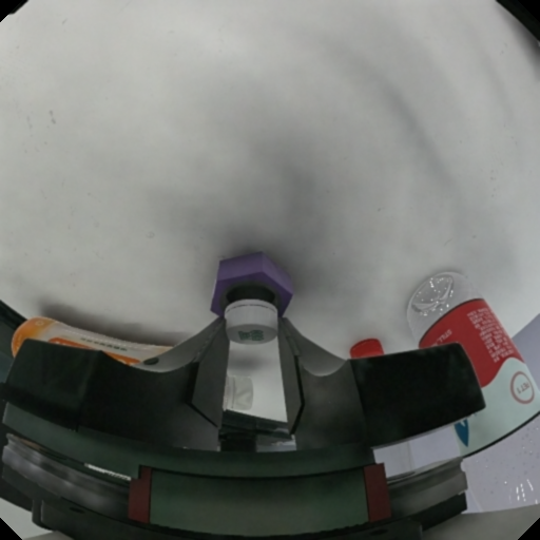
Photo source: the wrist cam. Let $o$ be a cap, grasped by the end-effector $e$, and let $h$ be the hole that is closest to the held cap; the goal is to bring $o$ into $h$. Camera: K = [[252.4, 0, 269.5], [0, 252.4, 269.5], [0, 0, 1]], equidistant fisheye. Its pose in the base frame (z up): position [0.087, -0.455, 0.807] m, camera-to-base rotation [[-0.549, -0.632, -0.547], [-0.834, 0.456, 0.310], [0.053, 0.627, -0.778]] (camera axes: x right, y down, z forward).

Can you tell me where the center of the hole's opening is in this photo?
[250, 303]
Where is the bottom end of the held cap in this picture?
[251, 312]
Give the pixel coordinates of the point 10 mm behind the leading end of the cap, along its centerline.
[251, 328]
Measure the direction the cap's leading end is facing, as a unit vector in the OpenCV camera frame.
[-0.03, -0.79, 0.62]
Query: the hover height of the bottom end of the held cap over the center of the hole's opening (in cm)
0.41 cm
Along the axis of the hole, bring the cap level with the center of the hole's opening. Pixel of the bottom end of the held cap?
[251, 307]
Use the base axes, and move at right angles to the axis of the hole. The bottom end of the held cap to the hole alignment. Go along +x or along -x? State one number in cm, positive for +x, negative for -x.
+0.29
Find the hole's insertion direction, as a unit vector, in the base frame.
[0.00, 0.00, -1.00]
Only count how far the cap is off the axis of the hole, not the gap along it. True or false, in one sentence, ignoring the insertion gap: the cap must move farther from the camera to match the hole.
False, it must not move farther from the camera.
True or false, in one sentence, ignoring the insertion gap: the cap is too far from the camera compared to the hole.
True, it is too far from the camera.
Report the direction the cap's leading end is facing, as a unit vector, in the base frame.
[0.18, -0.14, -0.97]
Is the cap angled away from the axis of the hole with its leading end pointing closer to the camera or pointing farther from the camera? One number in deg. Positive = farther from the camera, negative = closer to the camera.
-13
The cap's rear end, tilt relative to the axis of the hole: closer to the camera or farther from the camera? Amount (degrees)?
Farther, 13 degrees
